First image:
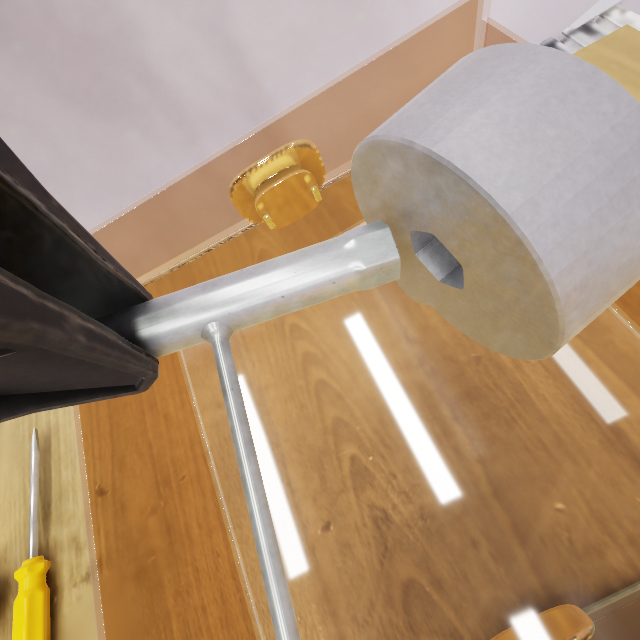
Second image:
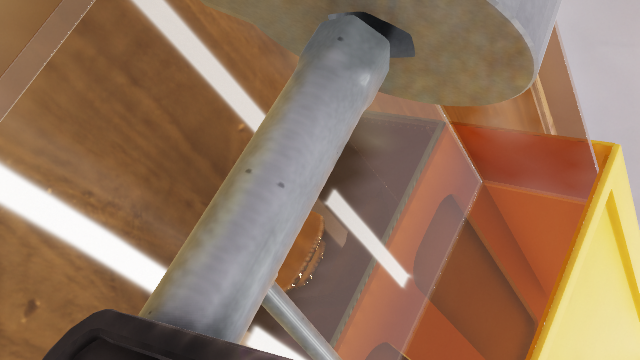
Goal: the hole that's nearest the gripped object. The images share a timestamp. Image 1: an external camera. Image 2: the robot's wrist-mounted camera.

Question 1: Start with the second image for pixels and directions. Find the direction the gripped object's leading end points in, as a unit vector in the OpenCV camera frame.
[0.42, -0.77, 0.48]
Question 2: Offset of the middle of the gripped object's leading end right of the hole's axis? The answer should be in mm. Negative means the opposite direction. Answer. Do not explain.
-3
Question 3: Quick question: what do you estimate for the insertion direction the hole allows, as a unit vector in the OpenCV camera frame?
[0.35, -0.92, 0.14]
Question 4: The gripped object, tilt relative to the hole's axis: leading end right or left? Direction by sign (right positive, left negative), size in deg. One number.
7
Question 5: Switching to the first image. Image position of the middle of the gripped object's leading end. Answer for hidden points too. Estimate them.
(390, 249)
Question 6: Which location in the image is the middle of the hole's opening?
(436, 259)
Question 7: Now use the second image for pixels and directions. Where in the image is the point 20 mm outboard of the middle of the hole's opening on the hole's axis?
(340, 118)
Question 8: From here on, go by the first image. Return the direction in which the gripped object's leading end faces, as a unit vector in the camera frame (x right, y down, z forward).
[0.95, -0.32, 0.00]
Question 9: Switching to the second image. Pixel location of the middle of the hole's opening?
(372, 36)
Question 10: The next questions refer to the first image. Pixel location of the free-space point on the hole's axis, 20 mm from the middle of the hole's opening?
(379, 307)
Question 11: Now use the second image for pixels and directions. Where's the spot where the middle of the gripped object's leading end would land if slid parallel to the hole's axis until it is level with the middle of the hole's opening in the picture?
(368, 13)
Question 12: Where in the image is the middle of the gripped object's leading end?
(354, 47)
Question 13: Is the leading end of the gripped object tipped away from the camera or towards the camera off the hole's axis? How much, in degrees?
away, 21°
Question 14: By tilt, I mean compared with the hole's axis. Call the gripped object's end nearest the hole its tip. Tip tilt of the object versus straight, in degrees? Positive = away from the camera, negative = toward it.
+21°
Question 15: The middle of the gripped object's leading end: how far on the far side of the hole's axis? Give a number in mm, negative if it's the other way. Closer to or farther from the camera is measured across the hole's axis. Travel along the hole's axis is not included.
-10
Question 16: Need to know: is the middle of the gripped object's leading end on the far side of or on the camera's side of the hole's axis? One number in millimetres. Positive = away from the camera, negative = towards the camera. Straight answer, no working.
-10
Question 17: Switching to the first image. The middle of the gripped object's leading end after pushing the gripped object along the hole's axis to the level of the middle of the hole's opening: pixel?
(411, 231)
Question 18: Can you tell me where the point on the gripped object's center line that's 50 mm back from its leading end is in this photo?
(213, 309)
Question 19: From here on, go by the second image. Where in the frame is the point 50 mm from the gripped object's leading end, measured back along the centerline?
(233, 253)
